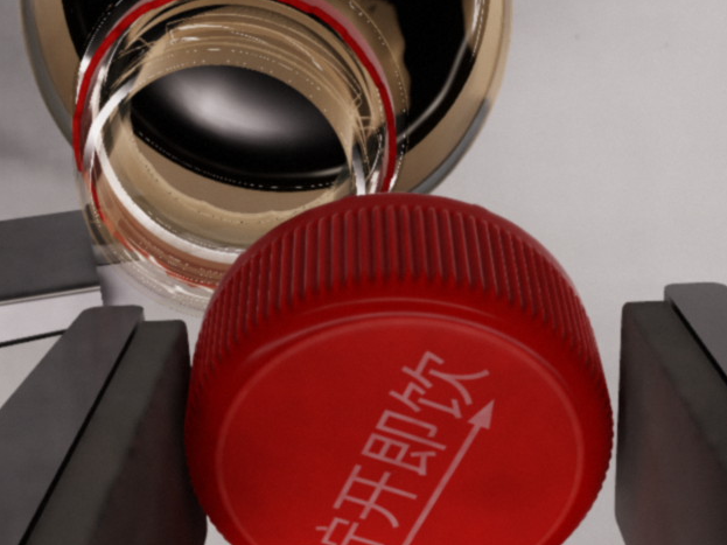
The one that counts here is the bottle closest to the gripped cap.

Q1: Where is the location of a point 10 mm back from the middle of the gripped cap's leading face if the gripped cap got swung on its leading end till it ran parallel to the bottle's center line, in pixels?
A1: [398, 435]
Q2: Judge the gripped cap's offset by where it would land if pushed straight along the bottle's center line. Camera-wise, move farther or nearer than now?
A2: Nearer
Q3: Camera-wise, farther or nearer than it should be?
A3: Farther
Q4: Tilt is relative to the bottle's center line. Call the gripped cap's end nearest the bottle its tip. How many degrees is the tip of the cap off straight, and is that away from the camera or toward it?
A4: 6°, toward the camera
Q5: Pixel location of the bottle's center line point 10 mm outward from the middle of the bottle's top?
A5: [211, 240]
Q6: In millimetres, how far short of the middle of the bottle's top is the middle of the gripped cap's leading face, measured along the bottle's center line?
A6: 16.7 mm
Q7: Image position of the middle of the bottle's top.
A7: [223, 192]
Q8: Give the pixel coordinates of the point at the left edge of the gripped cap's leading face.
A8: [197, 347]
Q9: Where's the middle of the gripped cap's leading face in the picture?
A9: [394, 363]
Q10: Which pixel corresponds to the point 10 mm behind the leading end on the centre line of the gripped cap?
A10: [398, 447]
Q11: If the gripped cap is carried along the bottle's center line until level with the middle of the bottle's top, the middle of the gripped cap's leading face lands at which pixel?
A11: [389, 269]
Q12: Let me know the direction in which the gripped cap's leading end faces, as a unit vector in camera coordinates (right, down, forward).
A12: [-0.01, -0.58, 0.81]
